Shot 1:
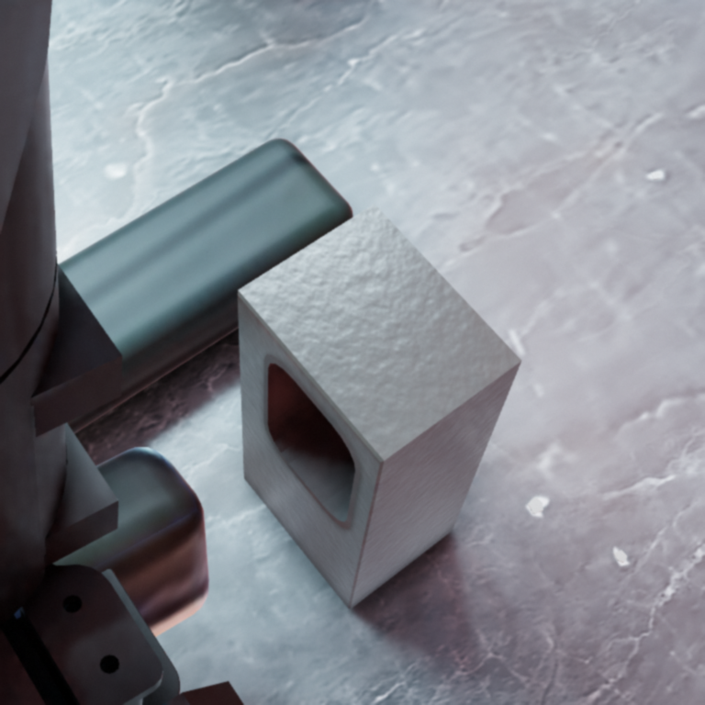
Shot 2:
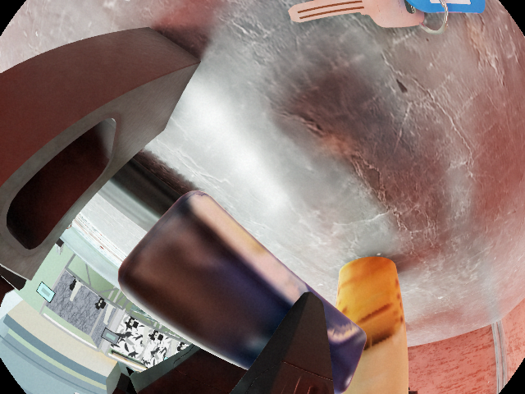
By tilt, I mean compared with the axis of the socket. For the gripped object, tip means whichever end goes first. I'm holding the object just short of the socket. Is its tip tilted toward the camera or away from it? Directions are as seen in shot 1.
Away from the camera.
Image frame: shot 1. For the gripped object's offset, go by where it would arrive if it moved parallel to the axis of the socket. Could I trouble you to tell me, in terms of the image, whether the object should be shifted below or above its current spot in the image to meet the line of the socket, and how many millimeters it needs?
Below, 2.2 mm
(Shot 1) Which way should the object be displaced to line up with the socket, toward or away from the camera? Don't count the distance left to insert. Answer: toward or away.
toward
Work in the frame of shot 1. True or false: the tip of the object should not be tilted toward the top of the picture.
False
